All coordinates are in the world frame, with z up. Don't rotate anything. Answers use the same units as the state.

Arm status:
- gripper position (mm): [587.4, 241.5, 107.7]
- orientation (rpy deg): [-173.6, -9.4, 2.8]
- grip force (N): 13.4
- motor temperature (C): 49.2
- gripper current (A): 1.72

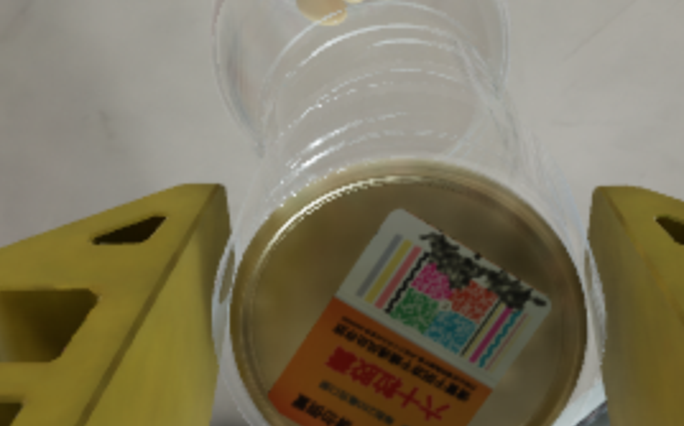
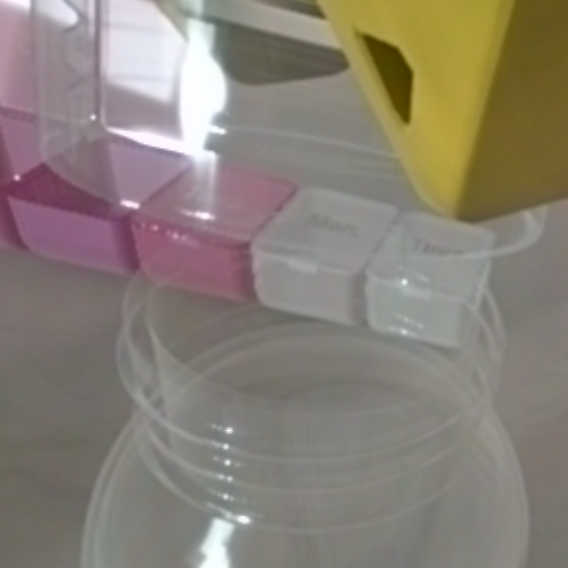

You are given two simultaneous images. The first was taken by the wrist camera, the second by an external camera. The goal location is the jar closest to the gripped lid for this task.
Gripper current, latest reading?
1.72 A
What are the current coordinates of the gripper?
[587.4, 241.5, 107.7]
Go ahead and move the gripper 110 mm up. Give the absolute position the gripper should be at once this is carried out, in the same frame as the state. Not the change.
[587.4, 241.5, 217.7]
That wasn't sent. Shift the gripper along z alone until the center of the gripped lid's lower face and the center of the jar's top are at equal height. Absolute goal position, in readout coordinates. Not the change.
[587.4, 241.5, 95.4]
